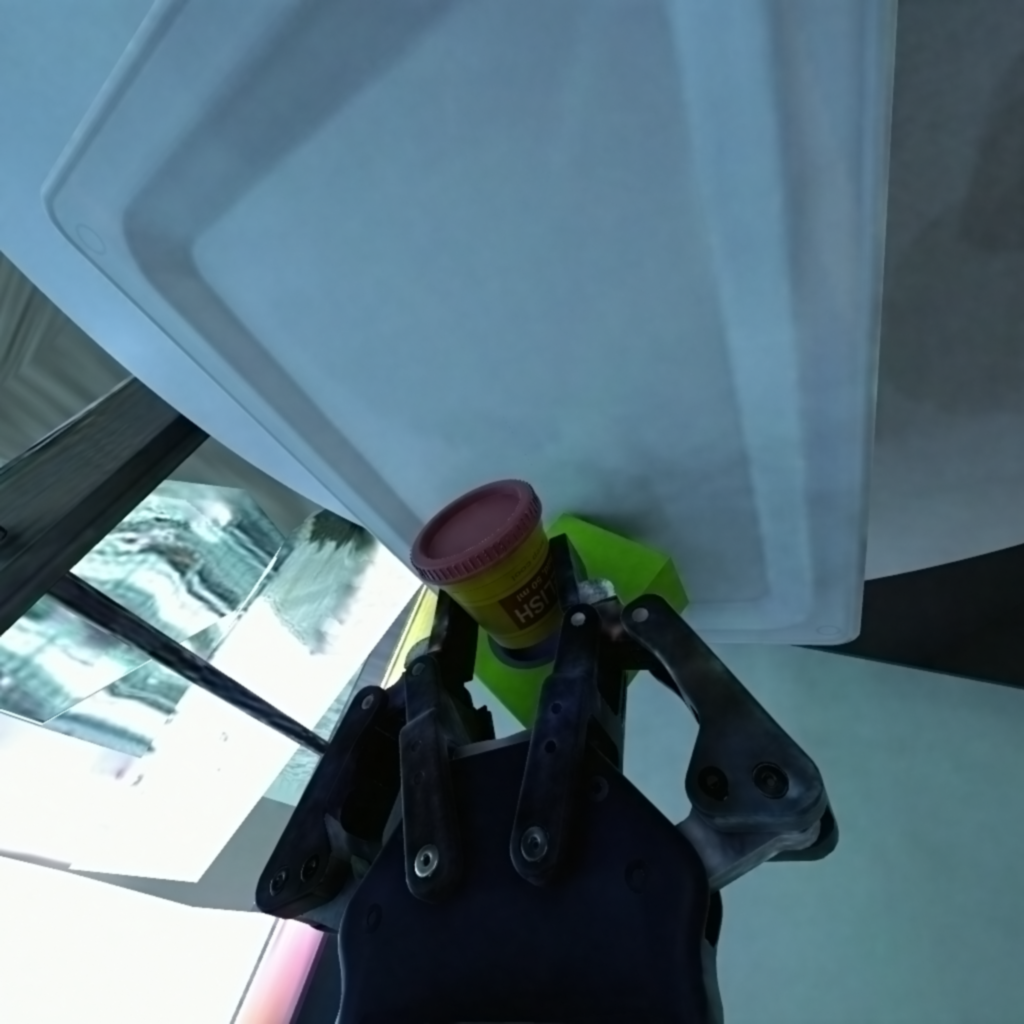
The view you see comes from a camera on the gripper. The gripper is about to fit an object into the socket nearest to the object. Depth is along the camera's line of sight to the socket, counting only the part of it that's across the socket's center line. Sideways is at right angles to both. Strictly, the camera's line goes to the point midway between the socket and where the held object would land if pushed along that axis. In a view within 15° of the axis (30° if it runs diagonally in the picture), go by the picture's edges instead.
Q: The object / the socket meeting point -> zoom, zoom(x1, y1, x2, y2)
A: zoom(430, 460, 750, 780)
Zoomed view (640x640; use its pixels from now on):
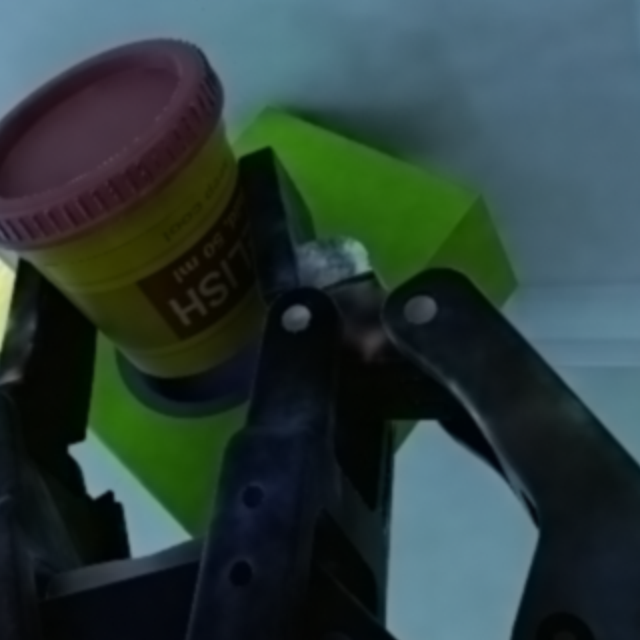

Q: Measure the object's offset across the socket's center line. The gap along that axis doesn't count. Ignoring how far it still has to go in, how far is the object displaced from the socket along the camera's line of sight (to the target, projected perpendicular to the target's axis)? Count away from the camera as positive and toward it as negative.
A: -11 mm

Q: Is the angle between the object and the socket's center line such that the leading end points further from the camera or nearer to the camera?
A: Nearer

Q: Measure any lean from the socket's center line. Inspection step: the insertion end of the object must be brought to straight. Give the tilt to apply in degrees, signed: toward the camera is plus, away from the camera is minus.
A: -11°
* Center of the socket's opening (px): x=208, y=313
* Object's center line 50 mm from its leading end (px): x=80, y=121
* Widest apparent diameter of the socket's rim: 187 px
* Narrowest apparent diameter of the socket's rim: 144 px
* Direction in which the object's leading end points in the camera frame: [0.46, 0.77, 0.44]
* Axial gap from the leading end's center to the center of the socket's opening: 17 mm
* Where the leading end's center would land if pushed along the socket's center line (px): x=234, y=345
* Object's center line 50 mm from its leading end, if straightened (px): x=75, y=158
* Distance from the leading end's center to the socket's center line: 11 mm
